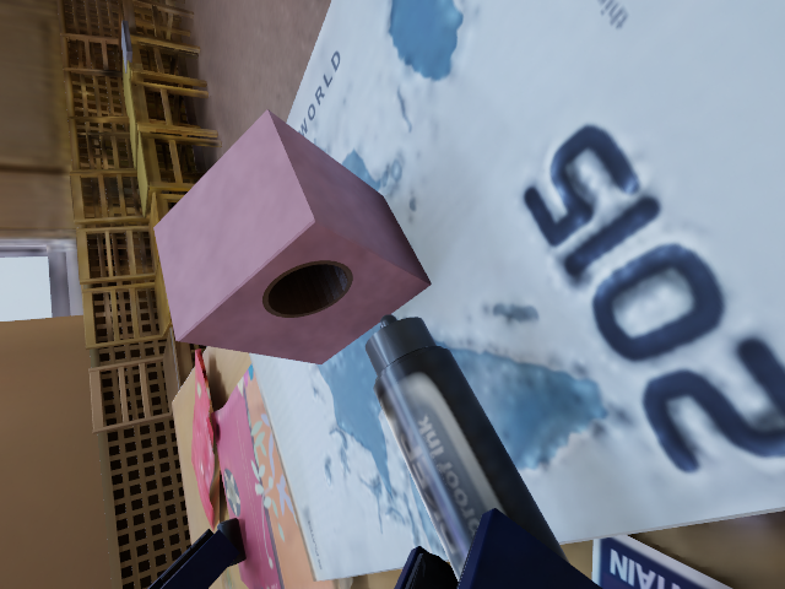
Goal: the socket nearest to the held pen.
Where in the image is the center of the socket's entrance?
(309, 290)

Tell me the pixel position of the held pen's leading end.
(385, 315)

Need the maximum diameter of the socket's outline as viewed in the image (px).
83

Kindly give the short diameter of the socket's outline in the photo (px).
44

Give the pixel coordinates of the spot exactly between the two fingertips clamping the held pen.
(502, 578)

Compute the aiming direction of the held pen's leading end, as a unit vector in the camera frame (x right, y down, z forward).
[-0.42, -0.79, 0.44]

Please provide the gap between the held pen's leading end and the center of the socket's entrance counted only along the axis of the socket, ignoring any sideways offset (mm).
16

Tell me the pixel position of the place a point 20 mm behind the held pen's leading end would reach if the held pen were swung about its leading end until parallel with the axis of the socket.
(417, 386)

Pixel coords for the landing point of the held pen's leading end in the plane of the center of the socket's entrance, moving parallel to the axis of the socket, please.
(362, 268)

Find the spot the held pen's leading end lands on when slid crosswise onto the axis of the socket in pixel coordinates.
(328, 340)

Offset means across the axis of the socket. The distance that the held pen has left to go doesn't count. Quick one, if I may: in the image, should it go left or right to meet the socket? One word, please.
left

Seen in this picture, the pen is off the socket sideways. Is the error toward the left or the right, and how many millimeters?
Toward the right, 15 mm

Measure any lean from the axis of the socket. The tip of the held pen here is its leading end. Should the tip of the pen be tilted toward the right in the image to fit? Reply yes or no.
yes

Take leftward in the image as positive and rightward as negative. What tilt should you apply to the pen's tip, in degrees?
-2°
